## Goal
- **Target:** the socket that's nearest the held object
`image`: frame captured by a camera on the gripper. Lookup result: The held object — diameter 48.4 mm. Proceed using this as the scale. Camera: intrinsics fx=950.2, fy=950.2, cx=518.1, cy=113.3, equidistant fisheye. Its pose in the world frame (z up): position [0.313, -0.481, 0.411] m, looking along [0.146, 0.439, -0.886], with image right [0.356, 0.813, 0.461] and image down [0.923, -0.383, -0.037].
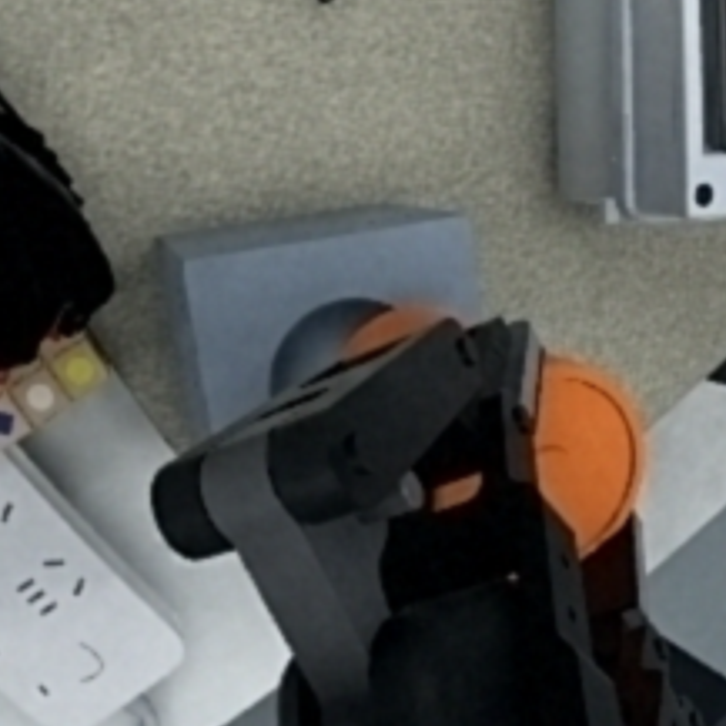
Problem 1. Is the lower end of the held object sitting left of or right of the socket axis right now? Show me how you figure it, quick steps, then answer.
Leading end at (413, 389), socket at (353, 383)
Gap along the axis ≈ 26.7 mm
Pushed straight in, it lands at (382, 369)
Its miss has a component of 28.9 px right
Scale that way ≈ 3.11 px/mm
Offset = 28.9 / 3.11 = 9.3 mm
Answer: Right
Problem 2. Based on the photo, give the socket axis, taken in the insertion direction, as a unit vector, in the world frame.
[0.00, 0.00, -1.00]
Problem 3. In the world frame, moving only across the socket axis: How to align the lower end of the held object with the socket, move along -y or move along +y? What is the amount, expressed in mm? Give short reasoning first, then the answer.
Move right ≈ -9.3 mm, along [0.40, 0.92, 0.00]
Move down in the image ≈ 3.4 mm, along [0.92, -0.40, 0.00]
y: -9.3 × 0.92 + 3.4 × -0.4 = -9.9 mm
Answer: 9.9 mm -y
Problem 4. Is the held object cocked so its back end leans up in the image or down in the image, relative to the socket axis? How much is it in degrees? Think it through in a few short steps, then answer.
Leading end at (413, 389)
50 mm back along its center line: (487, 437)
If it were straight, that would be at (491, 436)
The difference has a component of 0.2 px down in the image
At about 4.0 px/mm, that's 0.2 / 4.0 = 0.0 mm
Its back end leans asin(0.0 / 50) = 0° that way
Answer: 0°
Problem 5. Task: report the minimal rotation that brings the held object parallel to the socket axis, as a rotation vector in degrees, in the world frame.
[-1, 0, 0]
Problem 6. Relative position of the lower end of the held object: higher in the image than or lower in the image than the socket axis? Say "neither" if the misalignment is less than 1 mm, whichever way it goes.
Higher
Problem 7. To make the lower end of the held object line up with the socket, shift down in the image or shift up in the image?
Down
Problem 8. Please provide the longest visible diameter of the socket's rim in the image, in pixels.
169
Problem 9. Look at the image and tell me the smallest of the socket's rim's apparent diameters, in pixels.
159
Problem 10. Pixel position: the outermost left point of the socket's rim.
(269, 389)
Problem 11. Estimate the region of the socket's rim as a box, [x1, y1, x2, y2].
[270, 299, 433, 463]
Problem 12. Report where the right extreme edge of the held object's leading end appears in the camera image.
(491, 381)
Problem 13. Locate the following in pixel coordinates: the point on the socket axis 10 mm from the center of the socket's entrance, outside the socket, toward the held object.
(363, 390)
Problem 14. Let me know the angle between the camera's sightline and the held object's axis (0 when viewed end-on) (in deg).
24
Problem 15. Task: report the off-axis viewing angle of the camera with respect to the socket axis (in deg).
22
